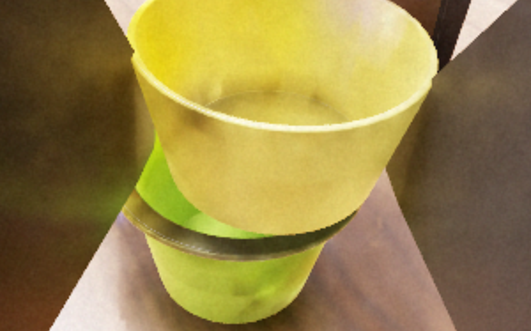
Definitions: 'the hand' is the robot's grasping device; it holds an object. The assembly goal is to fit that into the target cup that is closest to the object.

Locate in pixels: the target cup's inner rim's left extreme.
(131, 144)
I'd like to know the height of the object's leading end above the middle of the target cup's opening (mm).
5.0
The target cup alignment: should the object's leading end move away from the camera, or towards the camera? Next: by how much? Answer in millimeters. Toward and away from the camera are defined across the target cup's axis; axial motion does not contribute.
4.9 mm away
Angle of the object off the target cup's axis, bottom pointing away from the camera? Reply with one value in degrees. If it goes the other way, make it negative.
3.6
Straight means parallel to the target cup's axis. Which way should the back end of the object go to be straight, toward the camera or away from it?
Away from the camera, by 3.6°.
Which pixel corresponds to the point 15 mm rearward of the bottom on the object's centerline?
(280, 94)
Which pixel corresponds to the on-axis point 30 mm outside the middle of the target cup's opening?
(250, 27)
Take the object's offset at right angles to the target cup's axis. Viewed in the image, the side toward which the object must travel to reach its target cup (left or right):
Left
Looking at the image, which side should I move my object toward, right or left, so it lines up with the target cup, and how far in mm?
Left, 6.8 mm
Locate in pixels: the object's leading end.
(274, 153)
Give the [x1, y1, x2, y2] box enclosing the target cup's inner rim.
[129, 95, 348, 236]
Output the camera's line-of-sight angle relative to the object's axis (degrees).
47.4
